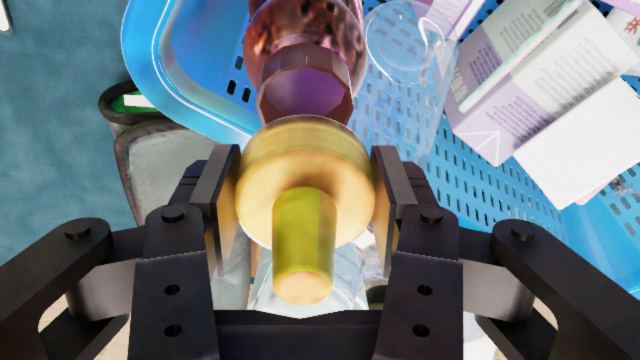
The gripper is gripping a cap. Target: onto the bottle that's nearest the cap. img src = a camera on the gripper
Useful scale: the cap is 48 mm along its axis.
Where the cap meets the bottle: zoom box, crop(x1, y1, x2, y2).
crop(200, 20, 540, 360)
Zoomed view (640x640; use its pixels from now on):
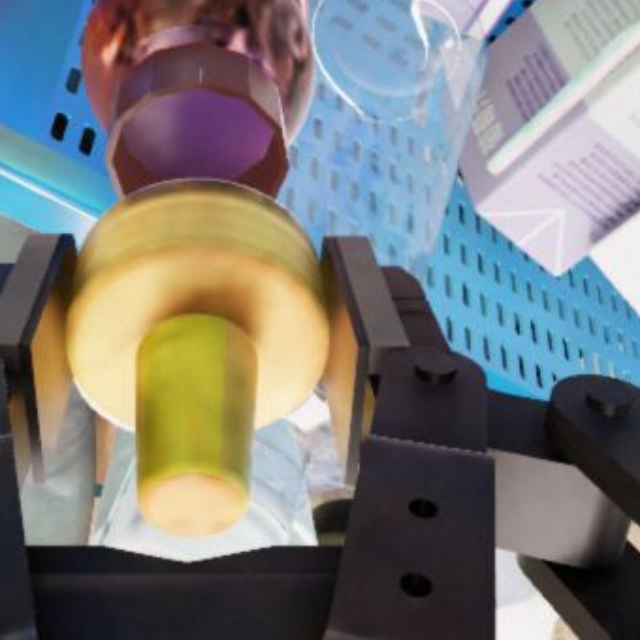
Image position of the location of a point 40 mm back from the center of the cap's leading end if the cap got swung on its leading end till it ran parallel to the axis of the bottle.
(197, 471)
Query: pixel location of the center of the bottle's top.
(196, 164)
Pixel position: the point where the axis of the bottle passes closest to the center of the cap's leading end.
(195, 265)
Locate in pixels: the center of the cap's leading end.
(198, 277)
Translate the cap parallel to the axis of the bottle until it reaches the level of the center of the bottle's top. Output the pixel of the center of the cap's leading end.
(199, 175)
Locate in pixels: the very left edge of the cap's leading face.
(78, 275)
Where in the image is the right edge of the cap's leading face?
(318, 279)
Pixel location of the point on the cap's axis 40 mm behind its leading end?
(194, 460)
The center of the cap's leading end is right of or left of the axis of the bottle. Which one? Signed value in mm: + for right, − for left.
1
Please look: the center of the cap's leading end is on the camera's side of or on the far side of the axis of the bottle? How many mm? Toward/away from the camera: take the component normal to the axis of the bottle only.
far side, 2 mm
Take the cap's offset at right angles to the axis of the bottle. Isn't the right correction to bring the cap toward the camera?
Yes
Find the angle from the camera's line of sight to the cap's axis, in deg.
38°
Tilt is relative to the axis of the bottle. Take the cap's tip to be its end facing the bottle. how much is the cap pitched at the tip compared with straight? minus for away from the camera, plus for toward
-3°
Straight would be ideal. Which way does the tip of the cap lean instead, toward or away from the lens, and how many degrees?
Away from the lens, 3°
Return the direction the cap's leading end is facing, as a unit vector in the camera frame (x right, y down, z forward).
[-0.01, -0.64, 0.77]
